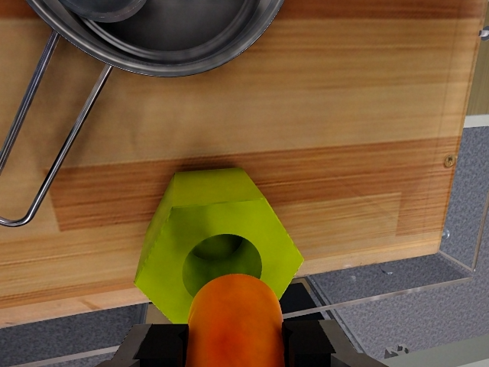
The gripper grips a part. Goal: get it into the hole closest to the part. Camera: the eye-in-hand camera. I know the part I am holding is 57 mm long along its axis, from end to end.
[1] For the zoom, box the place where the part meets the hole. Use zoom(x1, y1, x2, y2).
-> zoom(110, 117, 360, 367)
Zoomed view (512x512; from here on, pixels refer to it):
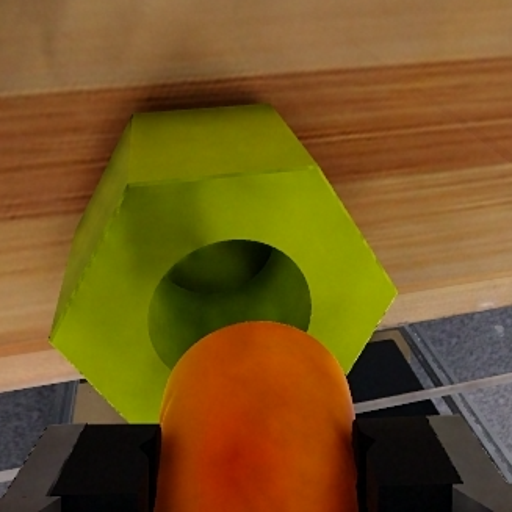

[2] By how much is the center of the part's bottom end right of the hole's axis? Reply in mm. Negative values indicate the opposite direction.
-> 0.7

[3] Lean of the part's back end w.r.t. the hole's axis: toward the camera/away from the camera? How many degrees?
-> toward, 8.3°
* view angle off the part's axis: 35.6°
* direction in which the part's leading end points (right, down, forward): [-0.04, -0.20, 0.98]

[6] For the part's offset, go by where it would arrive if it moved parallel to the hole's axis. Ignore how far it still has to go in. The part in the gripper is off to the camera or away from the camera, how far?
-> Away from the camera, 5.0 mm.

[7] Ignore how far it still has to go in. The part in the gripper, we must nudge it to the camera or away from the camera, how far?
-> To the camera, 5.0 mm.
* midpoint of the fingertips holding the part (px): (257, 462)
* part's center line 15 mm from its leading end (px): (260, 477)
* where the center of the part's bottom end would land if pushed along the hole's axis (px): (241, 337)
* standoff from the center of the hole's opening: 18.8 mm

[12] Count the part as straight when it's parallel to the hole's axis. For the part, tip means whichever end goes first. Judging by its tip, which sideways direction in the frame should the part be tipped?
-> Left
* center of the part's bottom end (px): (259, 408)
